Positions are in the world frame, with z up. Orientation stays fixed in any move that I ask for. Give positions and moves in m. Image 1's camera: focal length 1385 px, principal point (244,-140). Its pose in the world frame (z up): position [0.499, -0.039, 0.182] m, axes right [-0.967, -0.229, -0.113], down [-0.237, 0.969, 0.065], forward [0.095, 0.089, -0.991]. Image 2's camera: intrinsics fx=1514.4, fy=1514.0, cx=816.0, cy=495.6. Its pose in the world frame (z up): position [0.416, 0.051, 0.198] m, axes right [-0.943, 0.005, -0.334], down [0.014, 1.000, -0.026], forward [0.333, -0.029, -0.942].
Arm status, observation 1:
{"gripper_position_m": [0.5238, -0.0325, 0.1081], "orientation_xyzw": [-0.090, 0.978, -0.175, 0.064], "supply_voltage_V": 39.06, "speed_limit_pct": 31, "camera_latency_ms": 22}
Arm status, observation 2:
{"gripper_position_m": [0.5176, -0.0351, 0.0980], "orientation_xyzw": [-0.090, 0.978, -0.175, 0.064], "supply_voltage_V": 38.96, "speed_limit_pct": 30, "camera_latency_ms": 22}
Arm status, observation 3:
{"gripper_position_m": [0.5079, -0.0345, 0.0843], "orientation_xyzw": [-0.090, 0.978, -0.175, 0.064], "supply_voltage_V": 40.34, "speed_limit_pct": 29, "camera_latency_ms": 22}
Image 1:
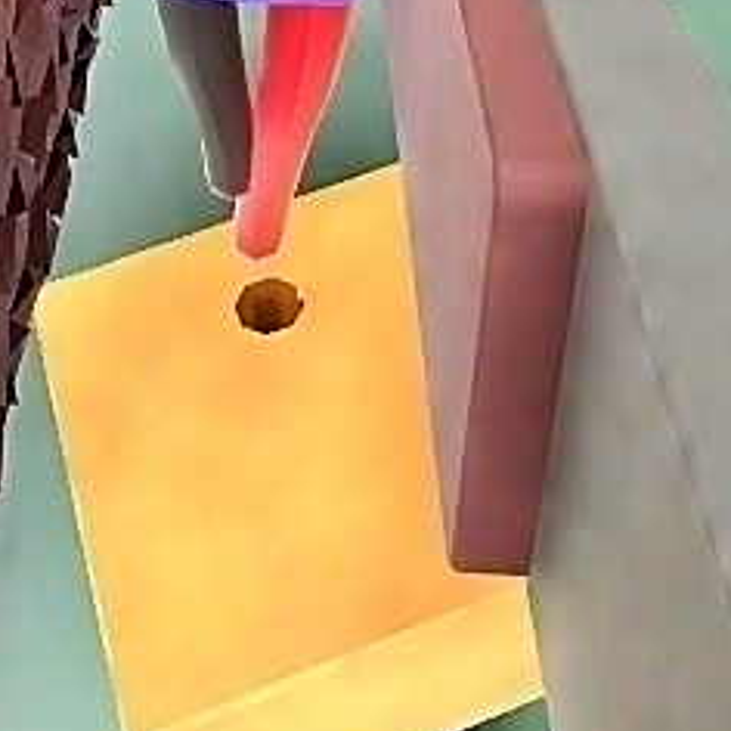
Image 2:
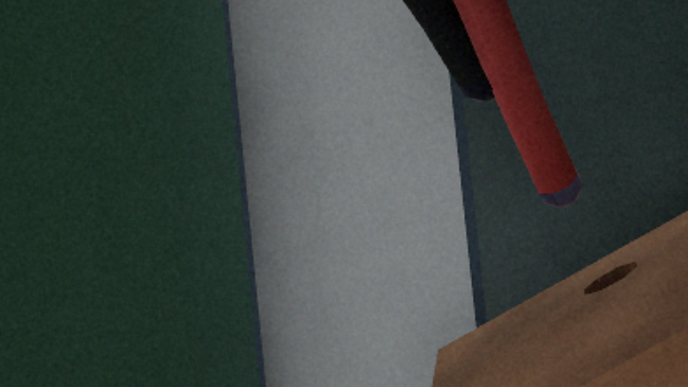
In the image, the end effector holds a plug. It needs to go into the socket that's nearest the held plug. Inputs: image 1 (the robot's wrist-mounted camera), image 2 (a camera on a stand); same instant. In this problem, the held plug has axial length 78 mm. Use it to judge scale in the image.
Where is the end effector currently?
[0.5079, -0.0345, 0.0843]
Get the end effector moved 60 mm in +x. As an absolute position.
[0.5679, -0.0345, 0.0843]
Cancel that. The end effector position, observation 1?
[0.5238, -0.0325, 0.1081]
